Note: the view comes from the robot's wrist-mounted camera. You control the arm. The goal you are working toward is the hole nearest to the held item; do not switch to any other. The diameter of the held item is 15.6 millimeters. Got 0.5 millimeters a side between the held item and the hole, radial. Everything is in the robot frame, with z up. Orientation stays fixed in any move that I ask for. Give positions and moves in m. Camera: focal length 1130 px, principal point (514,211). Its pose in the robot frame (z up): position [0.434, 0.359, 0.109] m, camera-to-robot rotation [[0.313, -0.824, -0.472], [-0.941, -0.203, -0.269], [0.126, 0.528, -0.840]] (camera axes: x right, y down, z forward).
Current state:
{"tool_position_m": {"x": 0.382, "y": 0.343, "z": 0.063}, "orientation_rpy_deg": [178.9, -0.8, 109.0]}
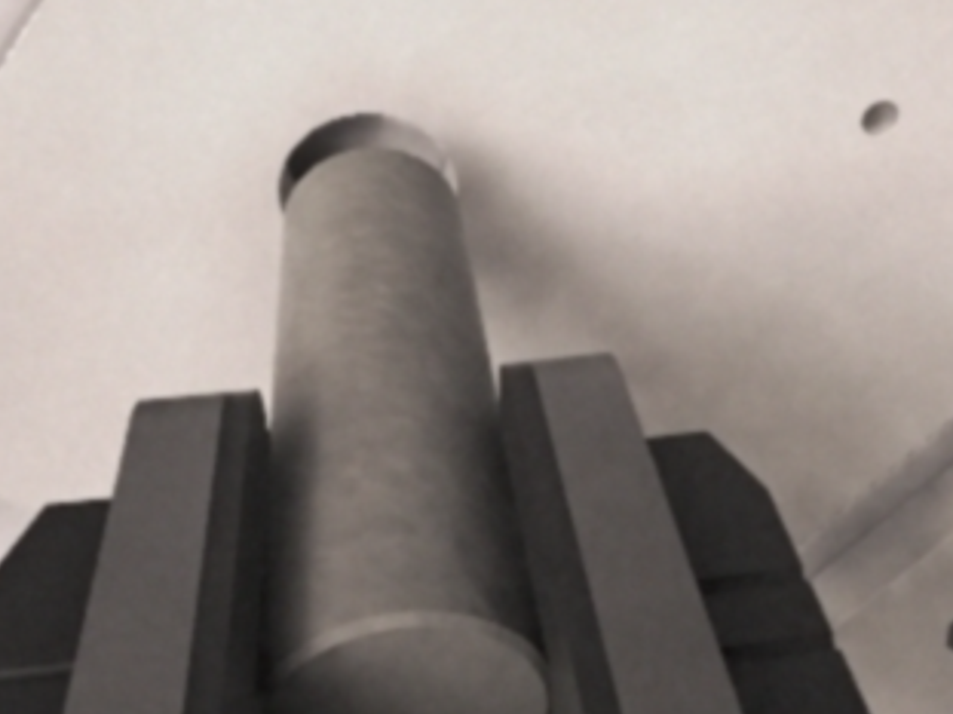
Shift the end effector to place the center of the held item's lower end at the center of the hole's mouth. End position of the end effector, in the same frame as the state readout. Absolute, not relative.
{"x": 0.379, "y": 0.342, "z": 0.053}
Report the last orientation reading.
[178.9, -0.8, 109.0]
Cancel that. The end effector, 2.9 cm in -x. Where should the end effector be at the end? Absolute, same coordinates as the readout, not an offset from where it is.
{"x": 0.353, "y": 0.343, "z": 0.063}
